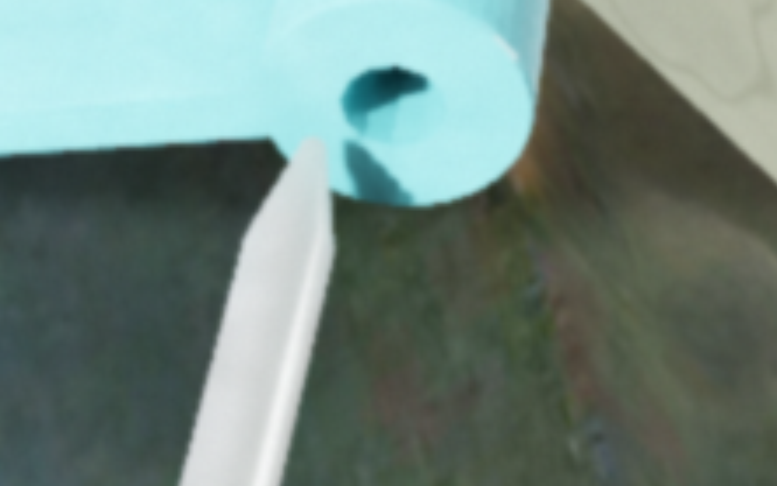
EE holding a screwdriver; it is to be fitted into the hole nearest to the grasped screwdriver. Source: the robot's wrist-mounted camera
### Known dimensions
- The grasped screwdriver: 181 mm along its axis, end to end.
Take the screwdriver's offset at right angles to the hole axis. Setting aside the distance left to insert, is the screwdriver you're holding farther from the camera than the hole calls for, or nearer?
Farther
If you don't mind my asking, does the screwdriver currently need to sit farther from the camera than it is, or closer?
closer
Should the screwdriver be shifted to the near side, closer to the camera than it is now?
Yes
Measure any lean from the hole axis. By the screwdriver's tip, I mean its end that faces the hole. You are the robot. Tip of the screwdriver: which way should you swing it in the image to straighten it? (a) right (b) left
b
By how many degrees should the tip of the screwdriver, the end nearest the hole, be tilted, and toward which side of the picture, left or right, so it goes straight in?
2.4° to the left
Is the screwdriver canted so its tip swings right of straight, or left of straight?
Right
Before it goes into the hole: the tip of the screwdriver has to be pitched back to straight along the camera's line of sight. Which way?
Away from the lens
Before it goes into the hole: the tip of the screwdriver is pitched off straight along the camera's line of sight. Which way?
Toward the lens
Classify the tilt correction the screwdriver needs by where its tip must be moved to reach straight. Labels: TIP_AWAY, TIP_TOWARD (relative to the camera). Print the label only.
TIP_AWAY
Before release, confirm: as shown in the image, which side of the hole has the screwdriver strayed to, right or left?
Left
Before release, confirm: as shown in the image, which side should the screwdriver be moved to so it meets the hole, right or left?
Right
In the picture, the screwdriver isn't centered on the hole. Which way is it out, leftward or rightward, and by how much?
Leftward, 4 mm
